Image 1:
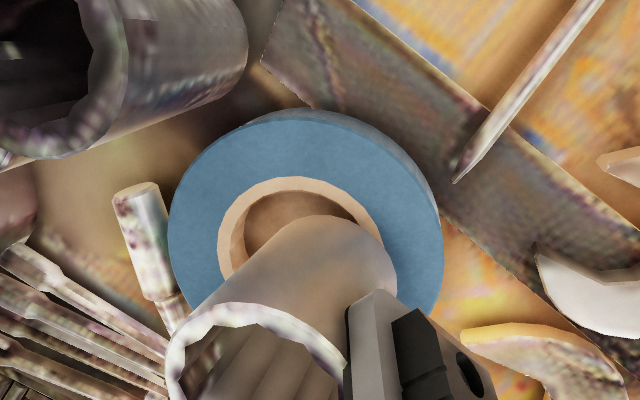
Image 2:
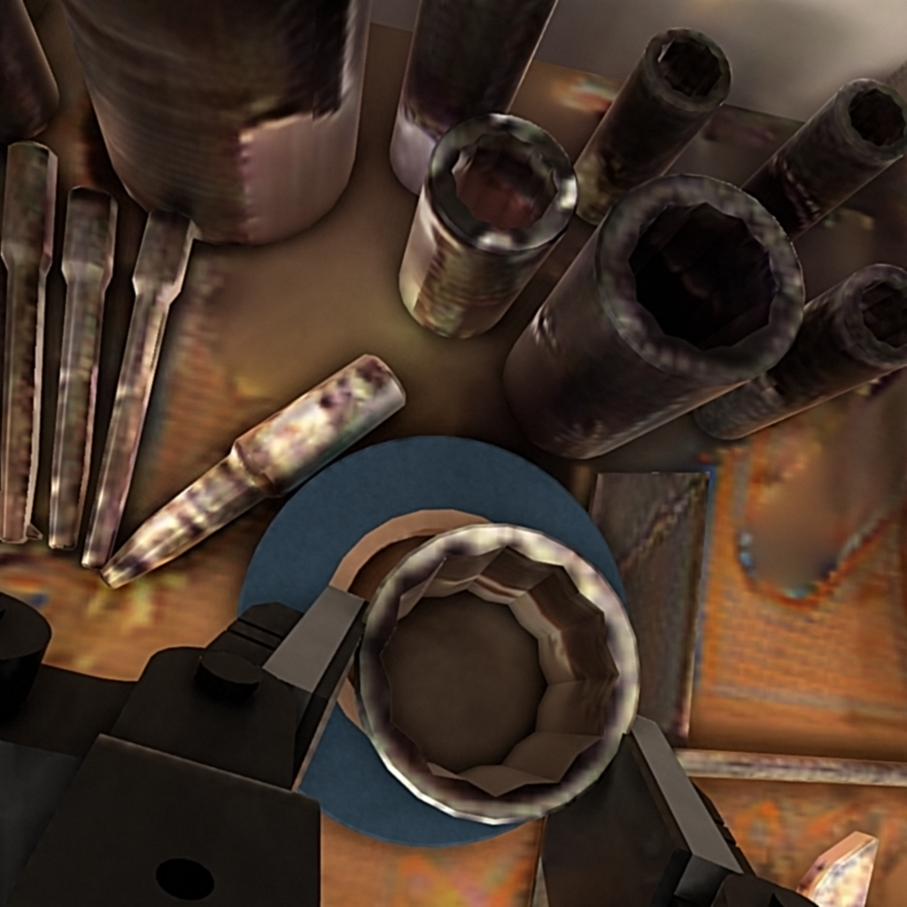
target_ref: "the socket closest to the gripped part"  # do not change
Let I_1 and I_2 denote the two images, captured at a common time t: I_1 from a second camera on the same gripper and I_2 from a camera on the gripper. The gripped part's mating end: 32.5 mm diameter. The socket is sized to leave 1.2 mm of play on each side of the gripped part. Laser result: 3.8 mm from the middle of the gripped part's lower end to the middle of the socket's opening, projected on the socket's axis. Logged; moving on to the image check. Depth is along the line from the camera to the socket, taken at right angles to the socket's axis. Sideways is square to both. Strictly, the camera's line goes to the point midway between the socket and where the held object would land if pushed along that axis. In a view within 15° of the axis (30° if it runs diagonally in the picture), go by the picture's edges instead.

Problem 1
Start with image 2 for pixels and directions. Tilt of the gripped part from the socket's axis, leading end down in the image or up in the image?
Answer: down
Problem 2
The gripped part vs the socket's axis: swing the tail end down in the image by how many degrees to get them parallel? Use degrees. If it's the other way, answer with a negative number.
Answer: +6
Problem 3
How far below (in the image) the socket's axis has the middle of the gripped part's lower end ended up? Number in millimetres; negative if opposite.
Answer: +8.1
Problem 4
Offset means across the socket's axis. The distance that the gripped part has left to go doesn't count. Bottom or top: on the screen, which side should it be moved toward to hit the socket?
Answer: top
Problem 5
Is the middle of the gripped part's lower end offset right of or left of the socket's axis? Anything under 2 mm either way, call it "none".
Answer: none
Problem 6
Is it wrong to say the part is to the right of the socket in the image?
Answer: No
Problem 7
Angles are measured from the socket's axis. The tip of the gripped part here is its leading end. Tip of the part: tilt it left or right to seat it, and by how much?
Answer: Left by 3°
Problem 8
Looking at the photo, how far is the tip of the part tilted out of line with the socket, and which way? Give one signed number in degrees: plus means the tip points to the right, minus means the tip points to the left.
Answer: 3°
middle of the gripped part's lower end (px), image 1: [327, 279]
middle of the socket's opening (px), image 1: [298, 259]
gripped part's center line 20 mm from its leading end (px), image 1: [300, 327]
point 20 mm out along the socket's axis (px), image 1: [277, 302]
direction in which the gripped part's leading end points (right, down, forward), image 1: [0.28, -0.32, 0.91]
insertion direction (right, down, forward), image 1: [0.17, -0.32, 0.93]
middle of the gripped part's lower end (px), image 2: [453, 681]
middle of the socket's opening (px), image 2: [442, 630]
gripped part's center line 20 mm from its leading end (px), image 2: [473, 674]
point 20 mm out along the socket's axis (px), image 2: [467, 629]
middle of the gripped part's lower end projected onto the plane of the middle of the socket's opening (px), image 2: [448, 680]
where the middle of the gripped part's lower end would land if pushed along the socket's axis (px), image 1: [330, 272]
